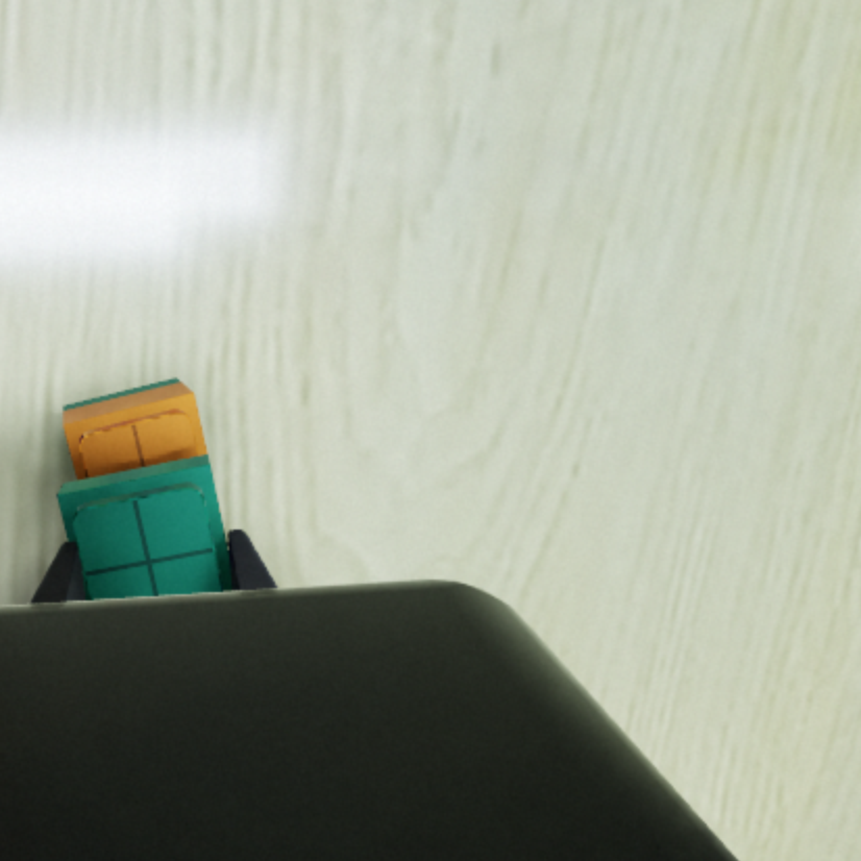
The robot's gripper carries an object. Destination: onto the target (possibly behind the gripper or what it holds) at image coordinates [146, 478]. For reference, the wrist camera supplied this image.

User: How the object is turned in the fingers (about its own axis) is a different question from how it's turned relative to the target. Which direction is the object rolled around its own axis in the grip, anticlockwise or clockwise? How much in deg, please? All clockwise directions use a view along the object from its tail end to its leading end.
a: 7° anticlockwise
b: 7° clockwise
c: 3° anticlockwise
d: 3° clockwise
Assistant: a
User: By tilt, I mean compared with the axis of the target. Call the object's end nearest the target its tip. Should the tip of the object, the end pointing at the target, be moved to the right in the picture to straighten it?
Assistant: No
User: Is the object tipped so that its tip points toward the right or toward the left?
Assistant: Its tip points toward the right.
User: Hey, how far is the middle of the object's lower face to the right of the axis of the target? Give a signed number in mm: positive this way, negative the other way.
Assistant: -3.8
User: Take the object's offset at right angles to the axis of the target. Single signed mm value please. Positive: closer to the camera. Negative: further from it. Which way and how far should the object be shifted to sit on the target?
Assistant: 8.9
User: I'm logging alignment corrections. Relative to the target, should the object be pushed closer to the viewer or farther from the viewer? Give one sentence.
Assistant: It should be pushed closer to the viewer.
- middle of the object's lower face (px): (150, 538)
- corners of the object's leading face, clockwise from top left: (62, 483), (207, 453), (237, 593), (95, 620)
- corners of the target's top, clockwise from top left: (75, 436), (189, 408), (214, 517), (103, 545)
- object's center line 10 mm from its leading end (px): (149, 554)
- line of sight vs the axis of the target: 16°
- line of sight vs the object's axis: 18°
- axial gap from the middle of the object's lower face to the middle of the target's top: 15.0 mm
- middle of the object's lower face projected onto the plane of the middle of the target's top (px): (143, 517)
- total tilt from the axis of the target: 7°
